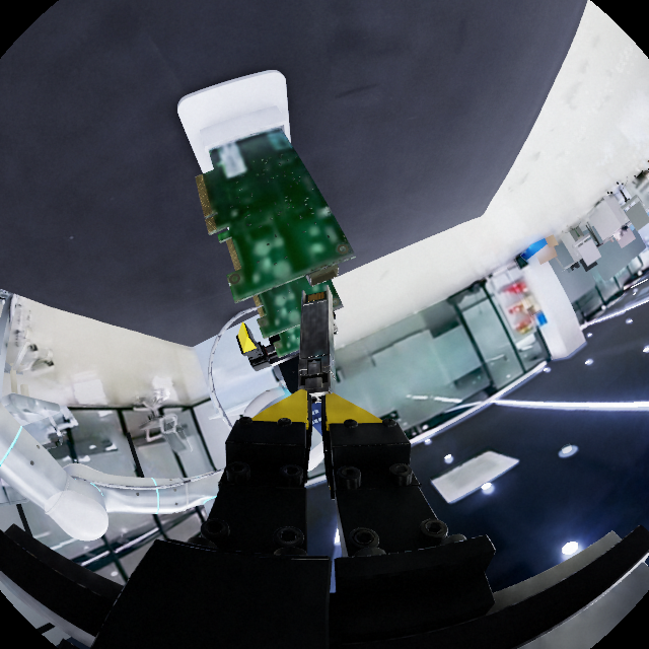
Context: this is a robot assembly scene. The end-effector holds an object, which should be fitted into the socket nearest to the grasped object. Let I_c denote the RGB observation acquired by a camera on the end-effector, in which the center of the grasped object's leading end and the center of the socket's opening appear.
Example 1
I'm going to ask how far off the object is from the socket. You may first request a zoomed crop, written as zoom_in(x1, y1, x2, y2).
zoom_in(270, 220, 440, 390)
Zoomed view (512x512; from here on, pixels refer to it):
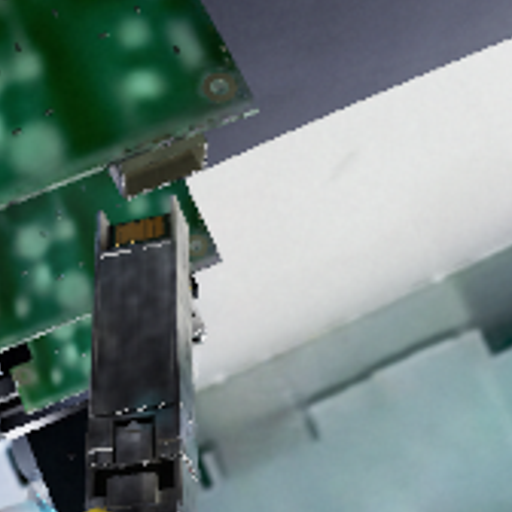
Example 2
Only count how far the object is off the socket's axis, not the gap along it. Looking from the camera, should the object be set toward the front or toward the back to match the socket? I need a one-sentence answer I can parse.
It should be set toward the front.
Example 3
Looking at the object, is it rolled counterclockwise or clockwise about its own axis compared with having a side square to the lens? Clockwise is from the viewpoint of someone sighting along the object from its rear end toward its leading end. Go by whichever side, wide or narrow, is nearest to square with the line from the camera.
counterclockwise
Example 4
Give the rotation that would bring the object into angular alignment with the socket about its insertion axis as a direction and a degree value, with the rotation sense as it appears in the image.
clockwise 12 deg
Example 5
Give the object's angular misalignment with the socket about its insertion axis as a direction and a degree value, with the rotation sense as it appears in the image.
anticlockwise 12 deg
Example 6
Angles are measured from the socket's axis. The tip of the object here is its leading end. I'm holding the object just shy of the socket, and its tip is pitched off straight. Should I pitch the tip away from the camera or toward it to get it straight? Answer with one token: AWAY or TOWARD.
TOWARD
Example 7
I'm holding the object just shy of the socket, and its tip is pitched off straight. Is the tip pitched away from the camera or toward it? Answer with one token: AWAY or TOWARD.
AWAY
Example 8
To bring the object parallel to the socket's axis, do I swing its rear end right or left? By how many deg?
right, 17 degrees
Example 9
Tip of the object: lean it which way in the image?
Left
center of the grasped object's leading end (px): (142, 215)
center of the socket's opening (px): (164, 171)
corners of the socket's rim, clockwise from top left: (124, 174), (204, 144), (201, 169), (126, 198)
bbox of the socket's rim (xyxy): [124, 144, 204, 198]
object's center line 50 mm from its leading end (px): (142, 490)
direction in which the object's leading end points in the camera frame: [-0.01, -0.81, 0.58]
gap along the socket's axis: 4.3 mm
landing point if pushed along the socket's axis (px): (133, 194)
